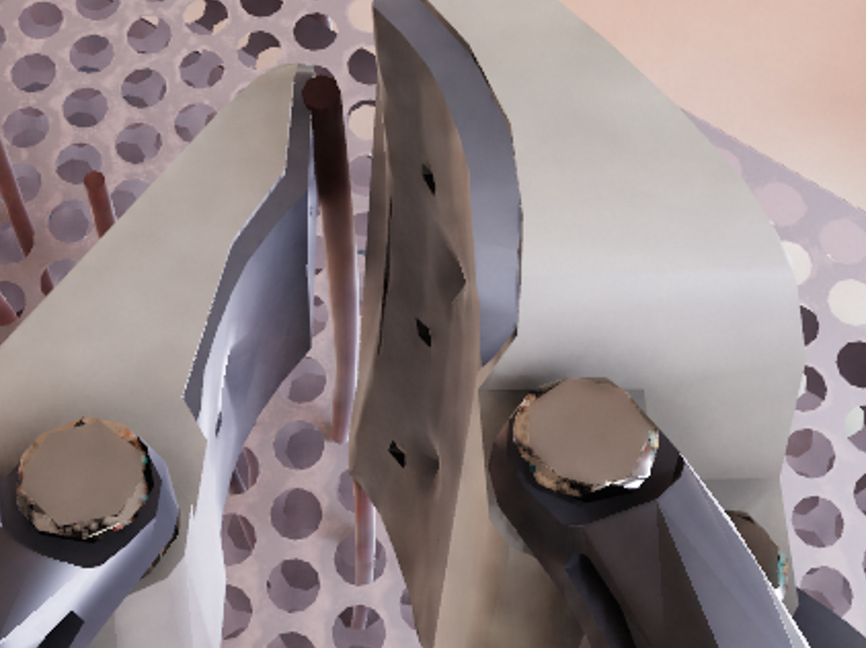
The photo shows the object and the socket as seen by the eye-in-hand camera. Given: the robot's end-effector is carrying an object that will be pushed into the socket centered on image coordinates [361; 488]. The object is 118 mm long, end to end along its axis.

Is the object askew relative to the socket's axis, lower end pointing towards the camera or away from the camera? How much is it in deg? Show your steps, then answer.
If it were straight, the object would be seen about 16° from end-on
It's seen about 13° from end-on
Its back end leans 16 - 13 = 3° towards the camera, so its lower end points away from the camera
=> 3 degrees away
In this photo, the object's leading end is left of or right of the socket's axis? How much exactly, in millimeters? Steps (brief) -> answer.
Lower end at [340, 435], socket at [361, 488]
Gap along the axis ≈ 0.8 mm
Pushed straight in, it lands at [340, 436]
Its miss has a component of 21.4 px left
Scale that way ≈ 6.43 px/mm
Offset = 21.4 / 6.43 = 3.3 mm
=> 3.3 mm left
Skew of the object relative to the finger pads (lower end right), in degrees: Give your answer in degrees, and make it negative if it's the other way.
0
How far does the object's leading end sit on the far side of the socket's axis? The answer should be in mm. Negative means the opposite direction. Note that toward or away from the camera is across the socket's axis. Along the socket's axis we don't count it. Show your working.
Lower end at [340, 435], socket at [361, 488]
Gap along the axis ≈ 0.8 mm
Pushed straight in, it lands at [340, 436]
Its miss has a component of 51.7 px away from the camera
Scale that way ≈ 6.27 px/mm
Offset = 51.7 / 6.27 = 8.2 mm
=> 8.2
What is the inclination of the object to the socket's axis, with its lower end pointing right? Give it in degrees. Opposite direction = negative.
0
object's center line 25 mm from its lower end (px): [338, 394]
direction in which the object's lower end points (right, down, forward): [0.01, 0.36, 0.93]
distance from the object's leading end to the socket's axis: 8.9 mm
